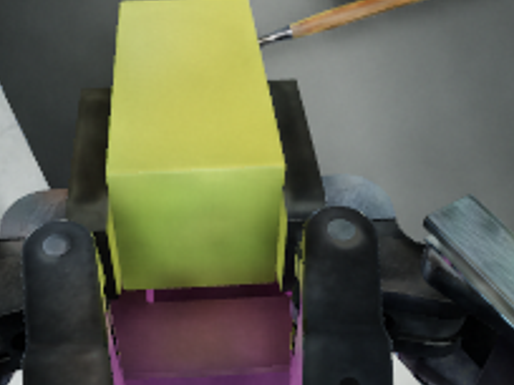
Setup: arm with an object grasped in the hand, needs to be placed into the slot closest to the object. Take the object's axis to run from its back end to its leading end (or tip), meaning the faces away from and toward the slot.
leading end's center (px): (192, 183)
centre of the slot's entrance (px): (215, 200)
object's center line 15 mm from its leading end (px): (191, 128)
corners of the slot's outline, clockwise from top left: (150, 129), (267, 124), (302, 294), (146, 302)
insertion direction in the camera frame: [0.02, 0.82, 0.57]
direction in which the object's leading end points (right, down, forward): [0.01, 0.77, 0.64]
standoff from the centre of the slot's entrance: 6 mm
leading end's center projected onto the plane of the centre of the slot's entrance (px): (193, 202)
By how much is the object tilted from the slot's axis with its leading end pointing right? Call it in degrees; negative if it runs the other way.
0
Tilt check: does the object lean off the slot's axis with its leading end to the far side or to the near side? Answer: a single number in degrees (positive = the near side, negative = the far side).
-5
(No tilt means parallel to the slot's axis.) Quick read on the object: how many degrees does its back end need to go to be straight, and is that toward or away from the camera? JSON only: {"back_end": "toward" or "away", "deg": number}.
{"back_end": "away", "deg": 5}
